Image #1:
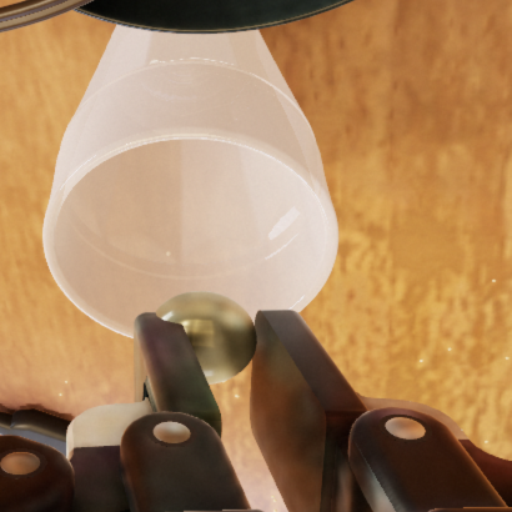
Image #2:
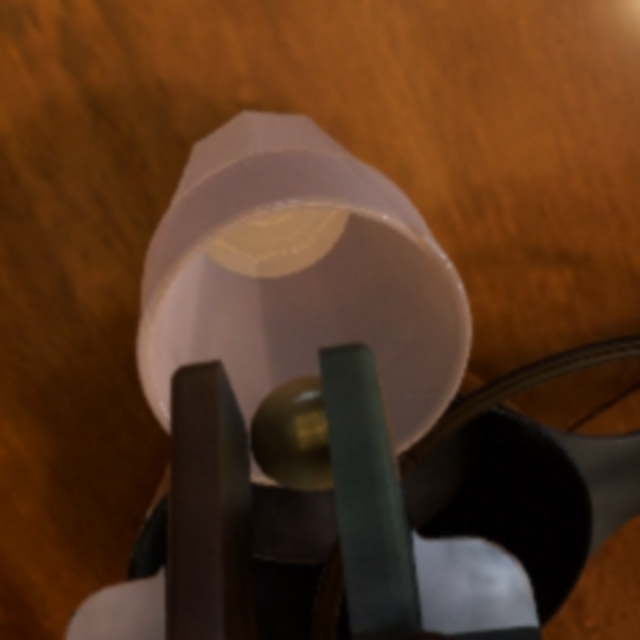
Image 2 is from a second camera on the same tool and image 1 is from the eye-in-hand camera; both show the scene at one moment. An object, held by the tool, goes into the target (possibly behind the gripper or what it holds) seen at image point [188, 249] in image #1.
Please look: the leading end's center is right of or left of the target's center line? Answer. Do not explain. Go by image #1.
Right
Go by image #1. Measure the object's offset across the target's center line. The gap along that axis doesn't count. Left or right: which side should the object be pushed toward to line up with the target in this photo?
left
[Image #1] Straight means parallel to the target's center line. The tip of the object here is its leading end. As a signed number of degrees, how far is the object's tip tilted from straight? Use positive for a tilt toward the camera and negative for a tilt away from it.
-3.0°
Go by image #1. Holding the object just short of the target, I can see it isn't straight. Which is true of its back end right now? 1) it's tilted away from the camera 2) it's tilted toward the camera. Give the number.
2
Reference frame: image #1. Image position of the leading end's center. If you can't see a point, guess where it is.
(201,323)
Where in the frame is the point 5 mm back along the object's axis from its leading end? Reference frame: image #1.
(201,345)
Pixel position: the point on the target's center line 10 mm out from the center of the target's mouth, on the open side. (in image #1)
(188,289)
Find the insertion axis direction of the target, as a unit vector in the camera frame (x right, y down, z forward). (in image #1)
[0.11, -0.61, 0.79]
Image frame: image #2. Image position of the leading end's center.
(308,418)
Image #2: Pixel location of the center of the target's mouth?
(306,353)
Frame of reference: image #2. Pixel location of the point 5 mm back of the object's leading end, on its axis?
(314,441)
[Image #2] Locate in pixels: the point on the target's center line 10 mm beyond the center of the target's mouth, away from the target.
(315,389)
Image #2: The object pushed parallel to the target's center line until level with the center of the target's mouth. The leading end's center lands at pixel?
(293,354)
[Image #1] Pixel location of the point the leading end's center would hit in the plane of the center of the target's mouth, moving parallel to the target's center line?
(199,251)
